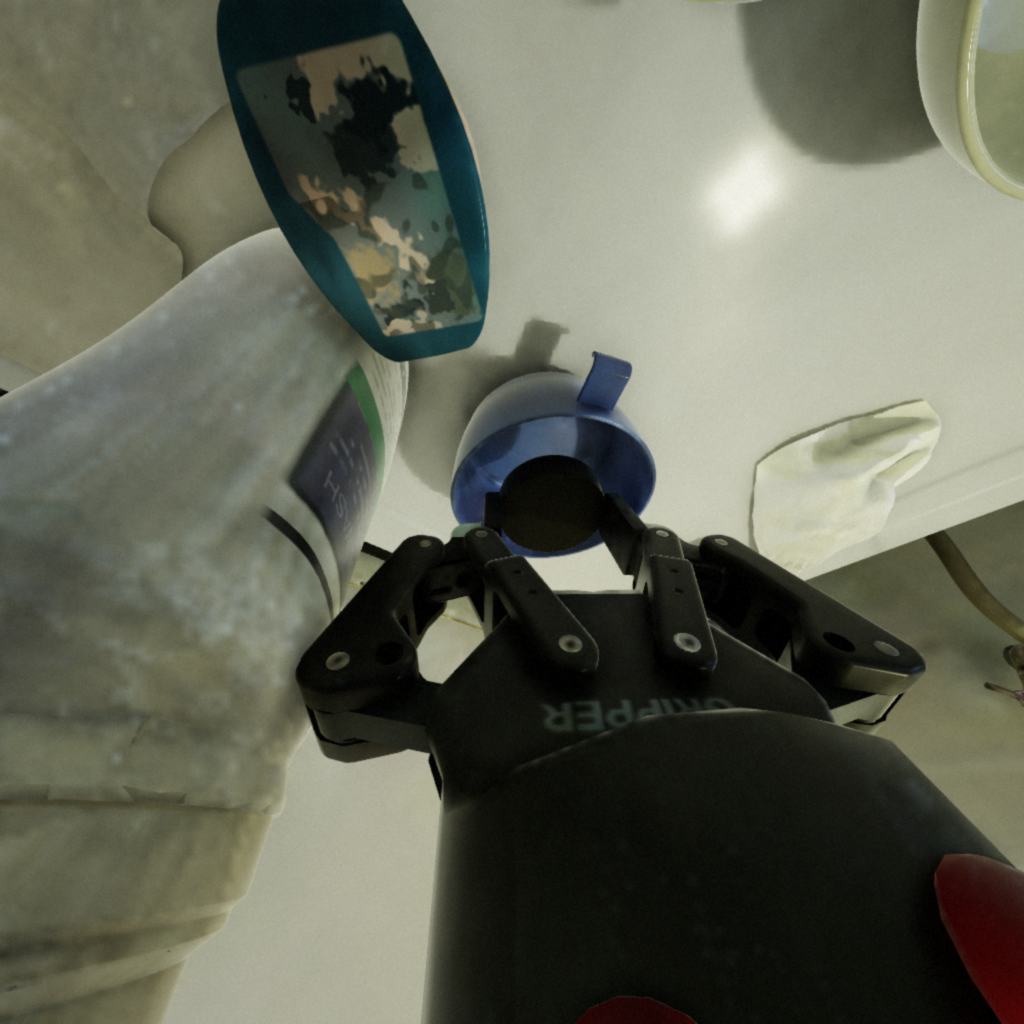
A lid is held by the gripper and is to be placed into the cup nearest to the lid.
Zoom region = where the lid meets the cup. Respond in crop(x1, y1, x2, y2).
crop(340, 300, 720, 680)
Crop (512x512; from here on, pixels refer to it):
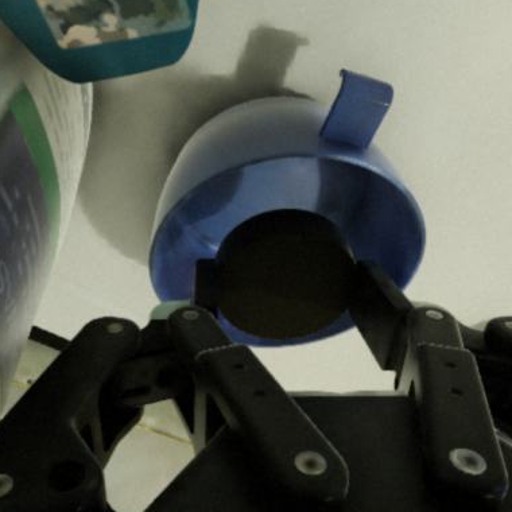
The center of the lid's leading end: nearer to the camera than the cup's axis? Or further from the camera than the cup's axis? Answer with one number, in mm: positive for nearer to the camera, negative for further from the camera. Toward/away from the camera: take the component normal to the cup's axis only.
11
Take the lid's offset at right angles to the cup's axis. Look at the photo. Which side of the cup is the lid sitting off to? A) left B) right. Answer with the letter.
A
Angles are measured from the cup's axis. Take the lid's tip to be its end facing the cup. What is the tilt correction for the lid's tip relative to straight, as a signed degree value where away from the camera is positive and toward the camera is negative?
-6°
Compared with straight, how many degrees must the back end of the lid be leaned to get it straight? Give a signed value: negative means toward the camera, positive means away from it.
+6°
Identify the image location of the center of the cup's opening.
[286, 271]
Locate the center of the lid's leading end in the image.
[281, 265]
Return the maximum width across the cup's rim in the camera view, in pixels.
270
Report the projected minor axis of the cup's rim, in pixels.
184
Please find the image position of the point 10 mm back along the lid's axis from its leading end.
[285, 284]
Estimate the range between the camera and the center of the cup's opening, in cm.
18.6 cm
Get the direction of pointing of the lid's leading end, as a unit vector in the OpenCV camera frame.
[-0.04, -0.67, 0.74]
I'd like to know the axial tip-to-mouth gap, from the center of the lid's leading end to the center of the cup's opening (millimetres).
7
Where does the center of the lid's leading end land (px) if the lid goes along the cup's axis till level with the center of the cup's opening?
[279, 251]
